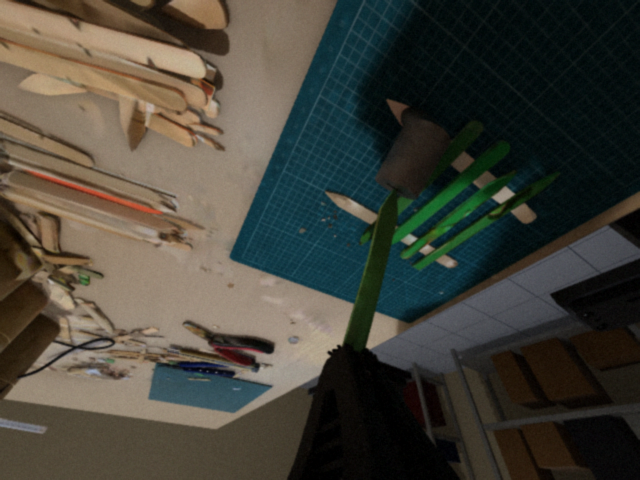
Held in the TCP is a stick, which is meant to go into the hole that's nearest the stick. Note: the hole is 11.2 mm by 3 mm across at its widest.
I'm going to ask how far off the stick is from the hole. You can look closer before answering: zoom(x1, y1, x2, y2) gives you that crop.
zoom(320, 150, 420, 250)
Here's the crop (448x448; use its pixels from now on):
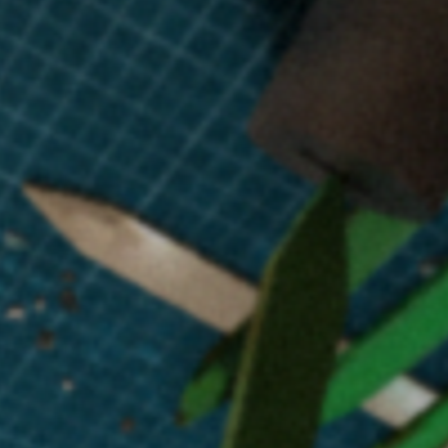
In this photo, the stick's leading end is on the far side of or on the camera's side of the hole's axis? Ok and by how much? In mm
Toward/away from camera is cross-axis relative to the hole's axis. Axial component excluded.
Can't tell exactly from this view: somewhere between 2.0 mm to the camera's side and 8.0 mm to the far side. A closer look or another angle would help.
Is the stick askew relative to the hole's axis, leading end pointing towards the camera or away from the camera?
Away
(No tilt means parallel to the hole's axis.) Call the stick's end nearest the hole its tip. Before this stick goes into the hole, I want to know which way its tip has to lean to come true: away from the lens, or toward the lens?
Toward the lens
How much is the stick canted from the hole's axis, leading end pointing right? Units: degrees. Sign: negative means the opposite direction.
-12.4
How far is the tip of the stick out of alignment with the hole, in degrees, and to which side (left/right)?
12.4 degrees, left
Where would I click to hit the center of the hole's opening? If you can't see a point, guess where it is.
(337, 173)
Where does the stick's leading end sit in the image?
(333, 178)
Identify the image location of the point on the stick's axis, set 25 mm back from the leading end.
(282, 368)
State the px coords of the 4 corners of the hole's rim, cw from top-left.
(294, 149), (307, 150), (379, 198), (365, 196)
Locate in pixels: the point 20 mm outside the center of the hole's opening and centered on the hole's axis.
(250, 324)
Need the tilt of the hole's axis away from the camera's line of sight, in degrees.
77.9 degrees
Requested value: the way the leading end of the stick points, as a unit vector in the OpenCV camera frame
[0.32, -0.89, 0.32]
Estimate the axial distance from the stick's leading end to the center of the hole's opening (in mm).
0.8 mm
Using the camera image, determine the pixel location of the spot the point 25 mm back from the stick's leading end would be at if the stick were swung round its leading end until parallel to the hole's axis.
(225, 367)
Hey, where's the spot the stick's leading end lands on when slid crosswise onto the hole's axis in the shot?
(333, 179)
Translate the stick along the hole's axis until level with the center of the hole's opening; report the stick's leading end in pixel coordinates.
(337, 172)
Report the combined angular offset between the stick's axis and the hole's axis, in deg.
27.0 degrees
